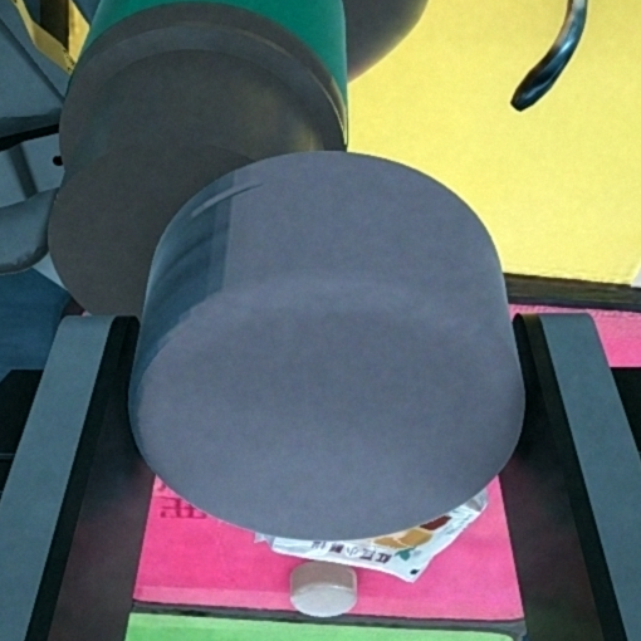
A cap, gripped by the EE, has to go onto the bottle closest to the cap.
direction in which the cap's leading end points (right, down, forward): [0.02, -0.68, 0.74]
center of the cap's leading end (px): [325, 297]
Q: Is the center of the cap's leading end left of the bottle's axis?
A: no
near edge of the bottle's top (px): [186, 140]
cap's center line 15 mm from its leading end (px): [325, 396]
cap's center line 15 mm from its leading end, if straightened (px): [327, 398]
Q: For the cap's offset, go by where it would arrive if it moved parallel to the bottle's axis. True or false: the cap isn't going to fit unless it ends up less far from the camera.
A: True
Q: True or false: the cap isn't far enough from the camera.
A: False
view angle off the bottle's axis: 41°
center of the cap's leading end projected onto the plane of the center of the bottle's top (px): [324, 273]
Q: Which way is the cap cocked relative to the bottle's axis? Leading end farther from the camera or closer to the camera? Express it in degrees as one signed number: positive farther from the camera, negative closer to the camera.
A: 1
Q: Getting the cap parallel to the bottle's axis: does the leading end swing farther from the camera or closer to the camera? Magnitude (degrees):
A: 1° closer
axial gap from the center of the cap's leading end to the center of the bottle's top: 4.1 mm
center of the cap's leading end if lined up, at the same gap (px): [182, 282]
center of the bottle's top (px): [186, 258]
